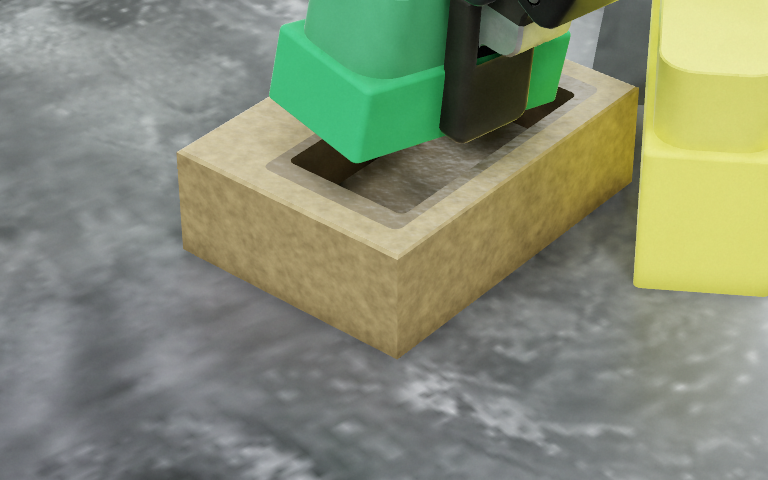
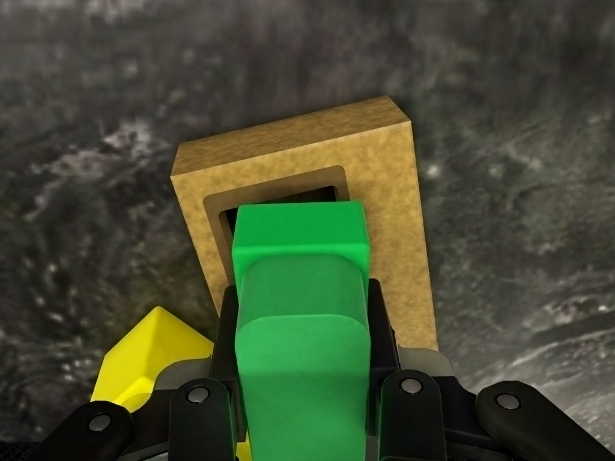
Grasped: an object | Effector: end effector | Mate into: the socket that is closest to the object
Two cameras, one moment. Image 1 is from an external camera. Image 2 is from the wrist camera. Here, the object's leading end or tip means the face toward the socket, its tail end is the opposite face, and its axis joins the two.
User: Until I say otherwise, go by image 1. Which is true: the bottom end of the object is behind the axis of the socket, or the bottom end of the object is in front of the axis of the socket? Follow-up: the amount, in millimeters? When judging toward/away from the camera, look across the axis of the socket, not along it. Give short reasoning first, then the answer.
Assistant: Image 1: leading end at (414, 97), socket at (435, 126)
Image 2: leading end at (304, 295), socket at (301, 293)
Let g be the gap along the axis, d the offset away from image 1's camera, and s the offset to the right in image 1
s ≈ -5.0 mm
In image 1 it looks 6.6 mm out along the axis: 0.84 g + 0.54 d = 6.6
In image 2 it looks 0.8 mm across the axis (right is positive): 0.67 d - 0.74 s = 0.8
Solving: g = 10.6 mm, d = -4.3 mm
Final answer: 4.3 mm in front

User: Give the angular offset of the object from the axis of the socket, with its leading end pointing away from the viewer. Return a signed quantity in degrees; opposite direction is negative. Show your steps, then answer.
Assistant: If it were straight, the object would be seen about 58° from end-on
It's seen about 60° from end-on
Its tail end leans 60 - 58 = 2° away from the viewer, so its leading end points toward the viewer
Final answer: -2

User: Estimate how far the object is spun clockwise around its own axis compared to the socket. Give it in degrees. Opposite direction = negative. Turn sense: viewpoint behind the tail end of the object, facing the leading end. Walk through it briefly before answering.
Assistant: Across its leading end, its midline runs from (370, 65) to (460, 131)
Matched to the socket, that would run from (363, 68) to (467, 128)
So it's rolled about 9° clockwise
Final answer: 9
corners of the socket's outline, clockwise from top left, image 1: (287, 161), (465, 48), (577, 94), (402, 215)
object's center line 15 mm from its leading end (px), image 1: (426, 41)
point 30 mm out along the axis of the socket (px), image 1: (437, 15)
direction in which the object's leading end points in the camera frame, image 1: [-0.17, 0.81, 0.56]
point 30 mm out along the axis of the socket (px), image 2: (312, 358)
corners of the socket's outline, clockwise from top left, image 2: (216, 212), (336, 184), (371, 362), (271, 385)
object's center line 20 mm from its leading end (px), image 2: (305, 348)
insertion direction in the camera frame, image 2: [-0.11, -0.46, 0.88]
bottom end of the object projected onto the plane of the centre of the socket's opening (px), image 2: (300, 275)
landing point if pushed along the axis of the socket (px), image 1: (414, 136)
